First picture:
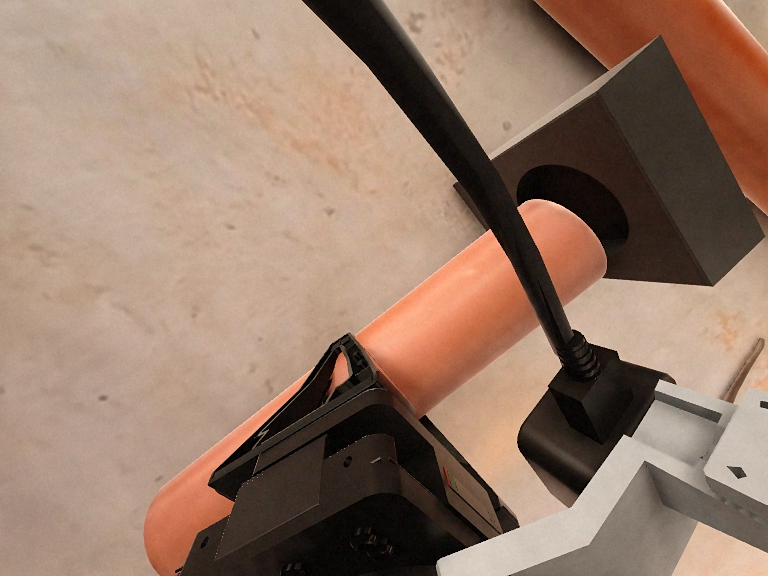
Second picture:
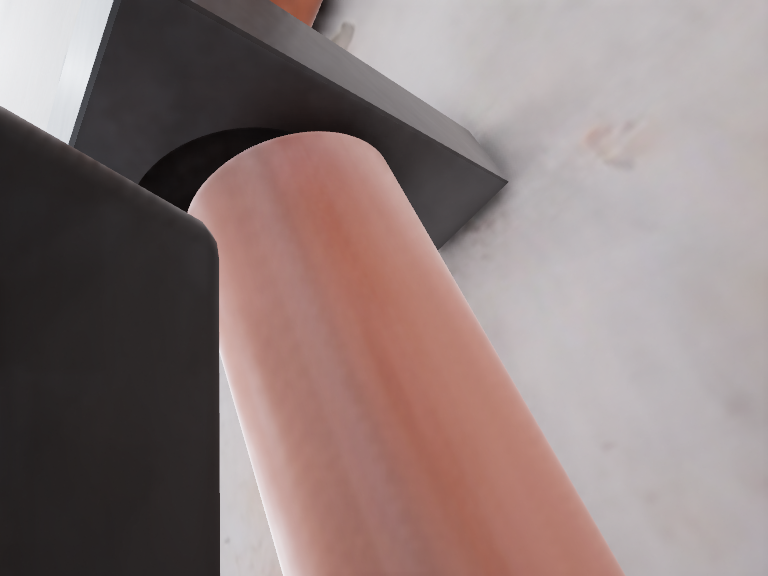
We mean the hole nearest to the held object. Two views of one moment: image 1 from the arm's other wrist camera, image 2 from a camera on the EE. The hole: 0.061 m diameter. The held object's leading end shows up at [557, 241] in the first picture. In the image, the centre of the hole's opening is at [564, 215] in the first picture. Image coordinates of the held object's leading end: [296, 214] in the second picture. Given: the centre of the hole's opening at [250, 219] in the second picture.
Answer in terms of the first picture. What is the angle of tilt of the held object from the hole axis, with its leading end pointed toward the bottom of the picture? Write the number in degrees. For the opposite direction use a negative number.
4
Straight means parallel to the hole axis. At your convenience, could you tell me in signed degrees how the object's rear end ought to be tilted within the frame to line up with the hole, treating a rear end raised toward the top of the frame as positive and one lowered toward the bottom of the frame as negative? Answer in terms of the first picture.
-4°
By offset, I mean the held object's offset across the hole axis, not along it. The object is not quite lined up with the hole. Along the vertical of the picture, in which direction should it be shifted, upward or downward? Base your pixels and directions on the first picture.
Upward
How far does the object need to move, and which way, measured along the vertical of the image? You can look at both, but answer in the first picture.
7.8 mm toward the top
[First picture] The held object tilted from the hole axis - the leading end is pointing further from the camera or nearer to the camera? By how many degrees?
nearer, 3°
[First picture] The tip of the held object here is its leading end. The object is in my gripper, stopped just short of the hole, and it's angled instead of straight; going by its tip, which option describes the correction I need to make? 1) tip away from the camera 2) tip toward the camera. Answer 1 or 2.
1
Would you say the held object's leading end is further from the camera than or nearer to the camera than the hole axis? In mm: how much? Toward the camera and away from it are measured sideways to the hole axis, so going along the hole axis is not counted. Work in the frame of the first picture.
further, 10.6 mm
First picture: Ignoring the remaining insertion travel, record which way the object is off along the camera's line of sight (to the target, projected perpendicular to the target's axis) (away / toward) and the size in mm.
Away, 10.6 mm
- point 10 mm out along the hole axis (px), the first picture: [550, 227]
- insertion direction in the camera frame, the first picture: [0.75, -0.66, 0.05]
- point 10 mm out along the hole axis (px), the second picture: [258, 245]
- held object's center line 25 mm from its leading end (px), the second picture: [327, 288]
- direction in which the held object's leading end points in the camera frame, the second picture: [-0.40, -0.82, 0.41]
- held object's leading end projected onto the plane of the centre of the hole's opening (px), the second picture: [288, 196]
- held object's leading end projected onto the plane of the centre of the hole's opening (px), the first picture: [566, 233]
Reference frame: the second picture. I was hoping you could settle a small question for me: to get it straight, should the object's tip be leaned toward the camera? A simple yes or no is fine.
No
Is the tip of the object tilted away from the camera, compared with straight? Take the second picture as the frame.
No
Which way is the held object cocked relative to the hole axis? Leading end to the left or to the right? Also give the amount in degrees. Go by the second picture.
left, 1°
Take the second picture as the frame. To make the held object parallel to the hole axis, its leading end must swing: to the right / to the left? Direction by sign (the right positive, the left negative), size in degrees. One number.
1
